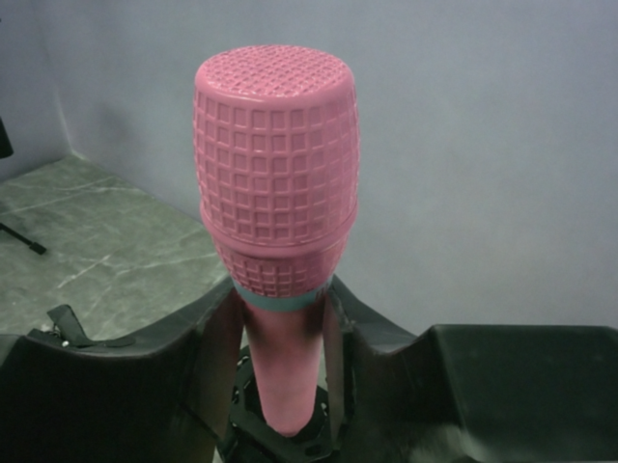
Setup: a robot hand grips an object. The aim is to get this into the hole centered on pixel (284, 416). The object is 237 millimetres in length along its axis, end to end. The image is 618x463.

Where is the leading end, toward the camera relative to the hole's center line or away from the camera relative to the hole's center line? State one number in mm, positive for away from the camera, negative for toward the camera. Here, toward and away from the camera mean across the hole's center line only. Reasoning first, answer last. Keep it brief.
Leading end at (288, 424), hole at (284, 416)
Gap along the axis ≈ 23.5 mm
Pushed straight in, it lands at (285, 435)
Its miss has a component of 17.4 px toward the camera
Scale that way ≈ 1.44 px/mm
Offset = 17.4 / 1.44 = 12.1 mm
So: -12.1
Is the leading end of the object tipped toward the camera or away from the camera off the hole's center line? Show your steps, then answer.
If it were straight, the object would be seen about 19° from end-on
It's seen about 17° from end-on
Its rear end leans 19 - 17 = 2° toward the camera, so its leading end points away from the camera
So: Away
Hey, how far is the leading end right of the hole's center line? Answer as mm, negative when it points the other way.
5.3
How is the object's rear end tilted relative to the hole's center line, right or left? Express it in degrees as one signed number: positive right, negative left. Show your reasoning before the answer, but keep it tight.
Leading end at (288, 424)
50 mm back along its center line: (287, 396)
If it were straight, that would be at (299, 395)
The difference has a component of 10.6 px left
At about 1.69 px/mm, that's 10.6 / 1.69 = 6.3 mm
Its rear end leans asin(6.3 / 50) = 7° that way, so its leading end points right
So: -7
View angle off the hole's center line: 19 degrees
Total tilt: 8 degrees
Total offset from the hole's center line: 13.2 mm
